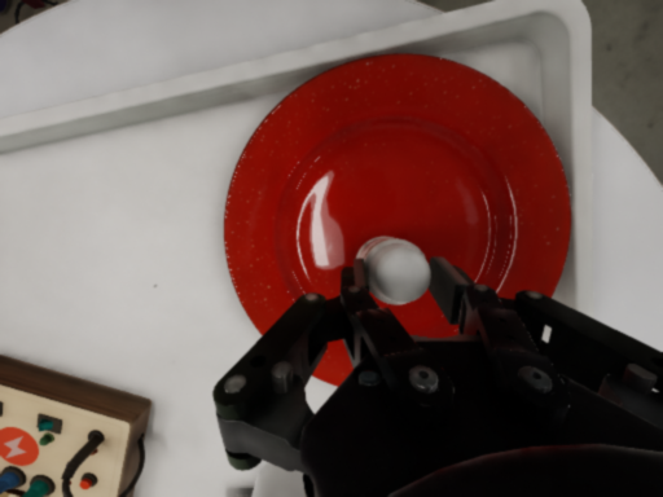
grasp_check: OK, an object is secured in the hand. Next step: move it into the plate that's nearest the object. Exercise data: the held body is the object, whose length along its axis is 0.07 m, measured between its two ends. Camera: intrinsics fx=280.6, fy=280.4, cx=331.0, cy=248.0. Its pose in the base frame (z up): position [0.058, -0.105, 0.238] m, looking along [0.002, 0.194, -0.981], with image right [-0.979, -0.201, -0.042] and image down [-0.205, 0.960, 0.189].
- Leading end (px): (384, 266)
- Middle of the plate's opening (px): (389, 236)
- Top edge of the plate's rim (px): (394, 93)
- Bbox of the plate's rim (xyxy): [259, 96, 525, 354]
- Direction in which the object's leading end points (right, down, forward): [0.04, -0.01, 1.00]
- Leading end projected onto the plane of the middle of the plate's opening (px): (382, 263)

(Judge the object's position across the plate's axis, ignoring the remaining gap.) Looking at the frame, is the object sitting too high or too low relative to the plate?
Too low

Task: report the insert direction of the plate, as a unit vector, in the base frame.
[0.00, 0.00, -1.00]

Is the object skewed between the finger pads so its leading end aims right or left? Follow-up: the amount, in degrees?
0°

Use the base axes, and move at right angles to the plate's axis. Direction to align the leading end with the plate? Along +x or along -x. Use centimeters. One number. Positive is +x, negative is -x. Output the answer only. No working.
0.03

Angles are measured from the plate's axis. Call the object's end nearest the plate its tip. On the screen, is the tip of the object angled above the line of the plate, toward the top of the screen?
No

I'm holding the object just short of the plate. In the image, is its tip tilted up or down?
Down

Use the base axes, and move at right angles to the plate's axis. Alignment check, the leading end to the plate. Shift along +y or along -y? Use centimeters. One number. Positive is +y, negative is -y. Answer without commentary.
-2.20

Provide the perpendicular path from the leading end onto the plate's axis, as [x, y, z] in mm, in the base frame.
[0.3, -22.0, 0.0]

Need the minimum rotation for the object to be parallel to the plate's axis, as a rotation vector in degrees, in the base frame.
[-10, -2, 0]
